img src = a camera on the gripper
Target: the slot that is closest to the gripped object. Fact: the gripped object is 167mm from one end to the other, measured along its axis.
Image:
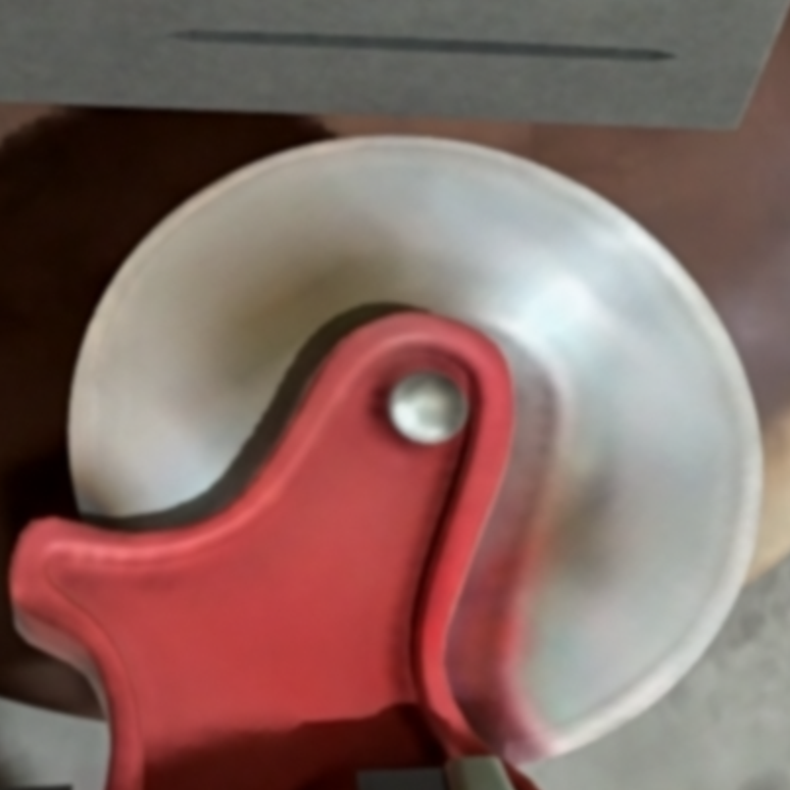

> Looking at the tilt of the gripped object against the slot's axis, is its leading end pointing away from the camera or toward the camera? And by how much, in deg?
0°

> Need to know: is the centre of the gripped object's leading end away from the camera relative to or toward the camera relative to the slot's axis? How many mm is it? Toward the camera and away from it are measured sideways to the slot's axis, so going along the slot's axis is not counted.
toward, 0.3 mm

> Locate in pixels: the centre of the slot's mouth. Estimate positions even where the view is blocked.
(424, 45)

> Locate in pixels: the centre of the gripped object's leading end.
(405, 136)

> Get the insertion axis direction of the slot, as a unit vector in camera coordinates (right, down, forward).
[-0.02, -0.78, 0.62]

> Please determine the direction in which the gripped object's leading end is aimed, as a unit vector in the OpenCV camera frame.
[-0.03, -0.78, 0.63]

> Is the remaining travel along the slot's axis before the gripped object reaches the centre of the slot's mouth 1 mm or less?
no

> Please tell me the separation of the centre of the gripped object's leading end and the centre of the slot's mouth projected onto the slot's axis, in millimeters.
13.1 mm
